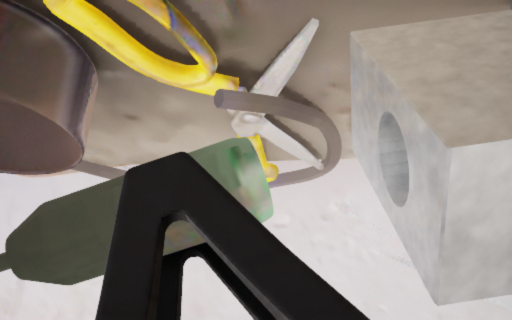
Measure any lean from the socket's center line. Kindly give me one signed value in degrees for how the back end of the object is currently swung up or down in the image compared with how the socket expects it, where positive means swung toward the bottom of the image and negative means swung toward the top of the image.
+10°
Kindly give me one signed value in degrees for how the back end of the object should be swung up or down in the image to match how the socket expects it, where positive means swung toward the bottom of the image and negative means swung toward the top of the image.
-10°
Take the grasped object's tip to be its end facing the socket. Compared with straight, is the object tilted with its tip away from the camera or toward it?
It's tilted with its tip away from the camera.
